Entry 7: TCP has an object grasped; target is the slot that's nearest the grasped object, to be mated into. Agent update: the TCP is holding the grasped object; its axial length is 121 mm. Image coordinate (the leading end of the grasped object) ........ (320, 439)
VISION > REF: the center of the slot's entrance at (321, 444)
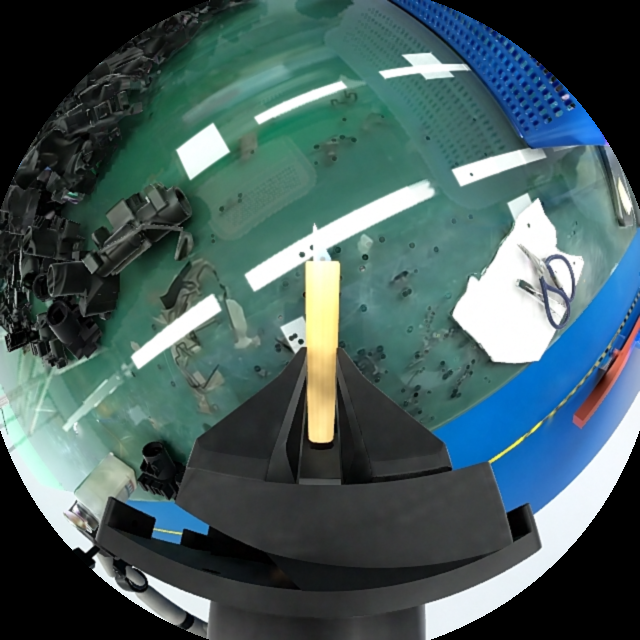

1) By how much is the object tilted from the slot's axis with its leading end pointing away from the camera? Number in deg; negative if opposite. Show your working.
If it were straight, the object would be seen about 29° from end-on
It's seen about 45° from end-on
Its rear end leans 45 - 29 = 16° away from the camera, so its leading end points towards the camera
=> -16
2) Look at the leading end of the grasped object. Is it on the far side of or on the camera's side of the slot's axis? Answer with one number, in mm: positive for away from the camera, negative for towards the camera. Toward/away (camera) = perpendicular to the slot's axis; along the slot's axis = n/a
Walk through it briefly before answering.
Leading end at (320, 439), slot at (321, 444)
Gap along the axis ≈ 2.6 mm
Pushed straight in, it lands at (321, 441)
Its miss has a component of 3.1 px away from the camera
Scale that way ≈ 1.37 px/mm
Offset = 3.1 / 1.37 = 2.3 mm
=> 2.3
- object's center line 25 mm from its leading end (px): (321, 408)
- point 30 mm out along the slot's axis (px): (320, 418)
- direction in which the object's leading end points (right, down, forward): [-0.01, 0.96, 0.26]
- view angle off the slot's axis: 28 degrees
